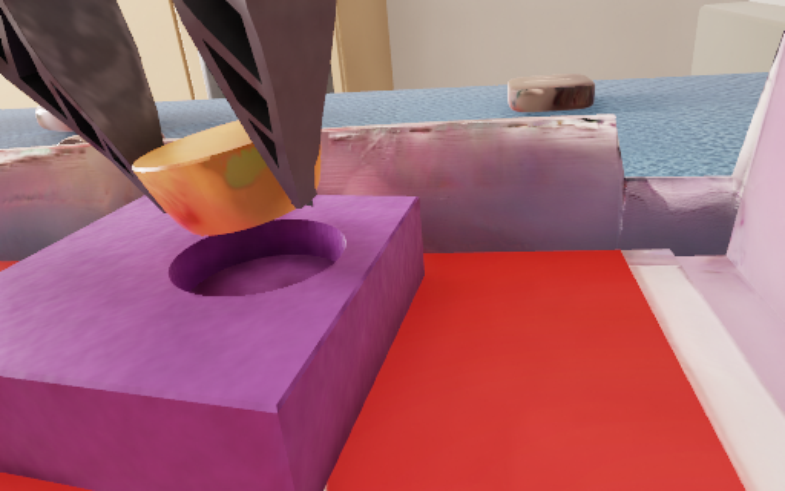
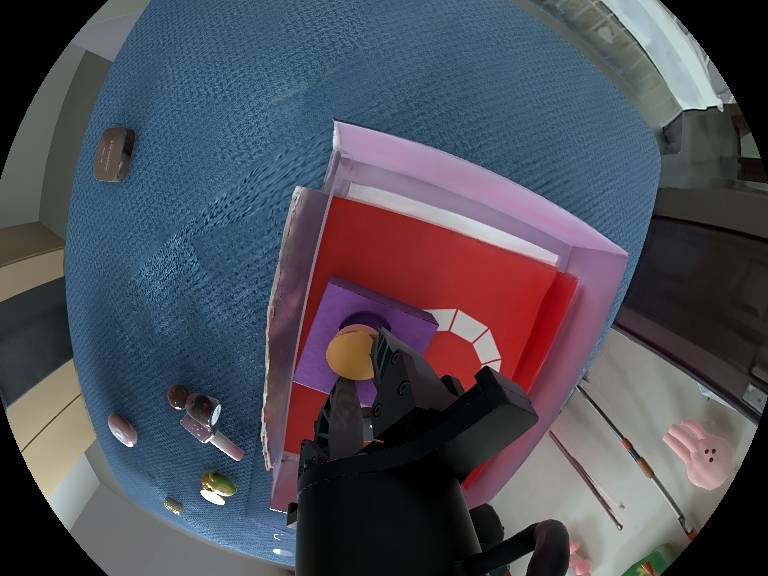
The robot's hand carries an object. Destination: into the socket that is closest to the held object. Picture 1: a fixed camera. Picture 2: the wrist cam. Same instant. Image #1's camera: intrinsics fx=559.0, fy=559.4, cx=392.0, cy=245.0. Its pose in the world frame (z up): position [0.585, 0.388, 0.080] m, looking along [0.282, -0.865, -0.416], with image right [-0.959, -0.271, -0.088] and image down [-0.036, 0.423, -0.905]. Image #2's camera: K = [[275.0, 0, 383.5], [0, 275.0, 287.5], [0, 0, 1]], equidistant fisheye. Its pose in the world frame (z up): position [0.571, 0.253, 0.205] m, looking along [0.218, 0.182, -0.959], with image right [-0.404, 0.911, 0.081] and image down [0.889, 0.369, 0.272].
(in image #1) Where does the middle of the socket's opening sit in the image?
(259, 252)
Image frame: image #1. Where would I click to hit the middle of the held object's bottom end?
(253, 206)
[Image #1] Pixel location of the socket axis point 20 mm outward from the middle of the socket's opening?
(241, 166)
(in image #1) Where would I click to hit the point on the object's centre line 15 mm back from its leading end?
(229, 142)
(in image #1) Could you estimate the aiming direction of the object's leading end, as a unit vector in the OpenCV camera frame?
[0.24, 0.89, 0.39]
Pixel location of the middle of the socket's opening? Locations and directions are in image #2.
(364, 336)
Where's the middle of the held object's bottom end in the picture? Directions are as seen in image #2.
(358, 342)
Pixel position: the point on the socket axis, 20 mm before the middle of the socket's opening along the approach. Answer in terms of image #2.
(365, 350)
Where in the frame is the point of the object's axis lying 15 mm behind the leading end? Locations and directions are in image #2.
(357, 356)
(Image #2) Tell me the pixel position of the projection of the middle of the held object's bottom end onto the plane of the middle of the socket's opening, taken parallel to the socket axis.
(358, 336)
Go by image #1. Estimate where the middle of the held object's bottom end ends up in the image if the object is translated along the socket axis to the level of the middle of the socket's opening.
(261, 244)
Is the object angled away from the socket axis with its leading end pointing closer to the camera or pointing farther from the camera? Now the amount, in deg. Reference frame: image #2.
closer, 9°
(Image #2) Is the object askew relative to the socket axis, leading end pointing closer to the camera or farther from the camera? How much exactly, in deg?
closer, 9°
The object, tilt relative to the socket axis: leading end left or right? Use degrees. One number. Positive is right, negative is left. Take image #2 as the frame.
2
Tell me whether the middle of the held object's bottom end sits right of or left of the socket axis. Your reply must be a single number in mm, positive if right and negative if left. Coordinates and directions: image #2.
-4.4
